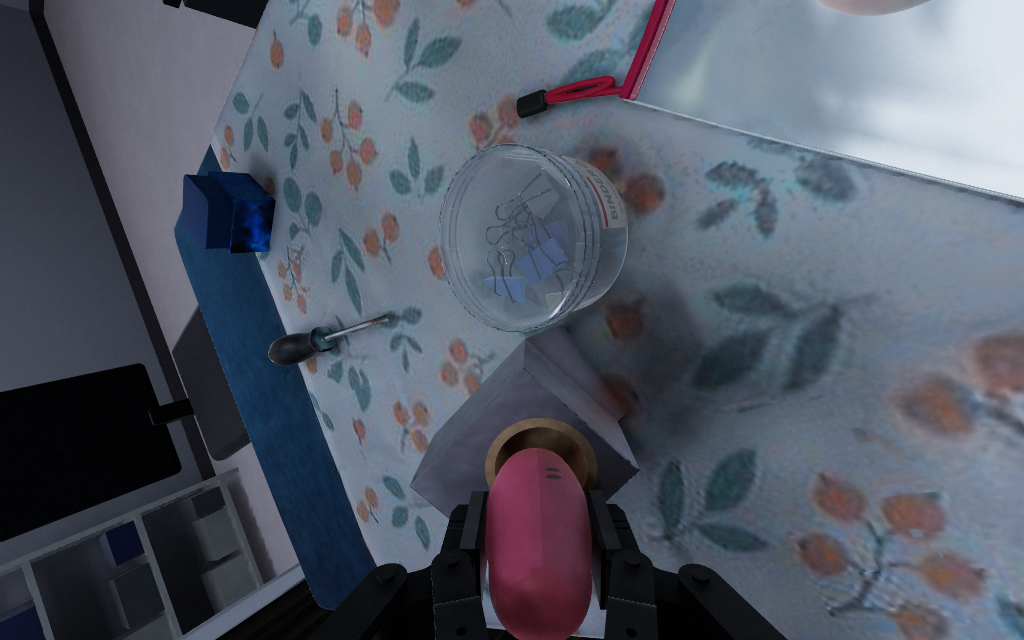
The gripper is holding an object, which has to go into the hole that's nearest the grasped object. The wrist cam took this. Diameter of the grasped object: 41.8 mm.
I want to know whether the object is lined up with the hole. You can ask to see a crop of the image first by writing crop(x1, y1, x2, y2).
crop(350, 280, 710, 640)
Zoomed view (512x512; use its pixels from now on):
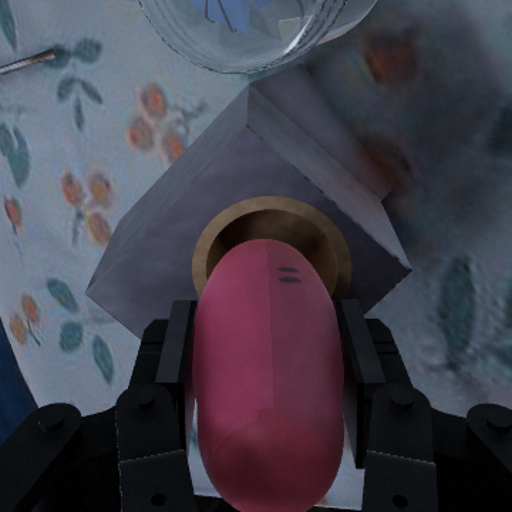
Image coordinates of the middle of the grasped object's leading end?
(263, 285)
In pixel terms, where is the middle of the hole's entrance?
(271, 270)
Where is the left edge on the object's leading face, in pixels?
(211, 287)
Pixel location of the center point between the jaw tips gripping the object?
(266, 341)
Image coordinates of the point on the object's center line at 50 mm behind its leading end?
(269, 401)
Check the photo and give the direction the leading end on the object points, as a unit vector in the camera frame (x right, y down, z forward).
[0.03, -0.20, 0.98]
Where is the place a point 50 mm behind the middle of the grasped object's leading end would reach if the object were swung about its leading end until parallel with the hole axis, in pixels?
(265, 400)
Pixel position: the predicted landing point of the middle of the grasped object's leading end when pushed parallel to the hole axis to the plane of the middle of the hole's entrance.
(263, 283)
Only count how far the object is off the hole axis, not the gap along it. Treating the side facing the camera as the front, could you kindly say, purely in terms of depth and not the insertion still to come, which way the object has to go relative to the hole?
Toward the front
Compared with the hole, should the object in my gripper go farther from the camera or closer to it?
It should go closer to the camera.
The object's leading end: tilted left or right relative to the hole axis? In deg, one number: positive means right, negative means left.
-1
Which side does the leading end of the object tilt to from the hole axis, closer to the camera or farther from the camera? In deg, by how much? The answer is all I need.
0°
